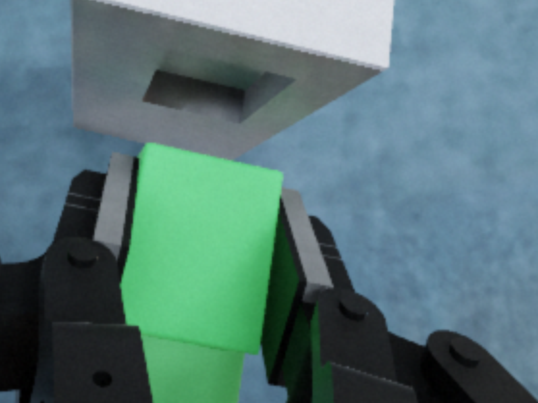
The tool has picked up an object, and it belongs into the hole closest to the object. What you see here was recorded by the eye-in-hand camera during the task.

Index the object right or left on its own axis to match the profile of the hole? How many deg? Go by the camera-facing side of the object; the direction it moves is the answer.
0°
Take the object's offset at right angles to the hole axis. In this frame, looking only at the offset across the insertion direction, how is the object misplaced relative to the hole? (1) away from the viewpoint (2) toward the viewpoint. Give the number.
2
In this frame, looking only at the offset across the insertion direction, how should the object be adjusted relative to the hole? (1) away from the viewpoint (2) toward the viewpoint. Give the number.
1
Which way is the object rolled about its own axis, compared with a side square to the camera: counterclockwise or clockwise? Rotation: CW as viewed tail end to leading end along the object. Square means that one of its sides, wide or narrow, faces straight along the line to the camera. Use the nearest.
Clockwise
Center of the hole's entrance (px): (208, 91)
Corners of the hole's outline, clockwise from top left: (165, 47), (297, 79), (239, 124), (141, 101)
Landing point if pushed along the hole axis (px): (209, 87)
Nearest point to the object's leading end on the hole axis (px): (192, 174)
